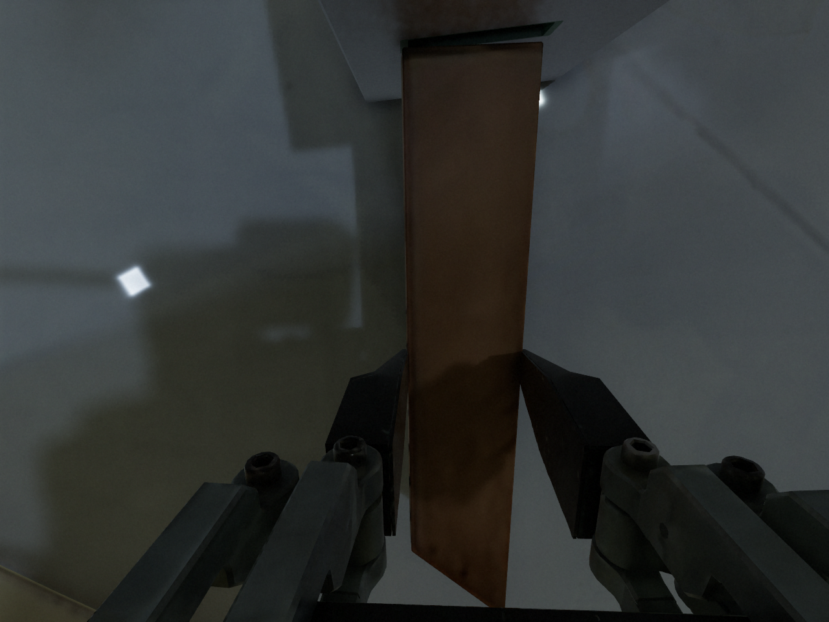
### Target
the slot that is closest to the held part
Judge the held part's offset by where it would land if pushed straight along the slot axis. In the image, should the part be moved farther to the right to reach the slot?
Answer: Yes
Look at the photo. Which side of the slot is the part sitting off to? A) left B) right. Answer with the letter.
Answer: A
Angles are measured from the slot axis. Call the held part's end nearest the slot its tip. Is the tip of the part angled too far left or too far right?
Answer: Too far right
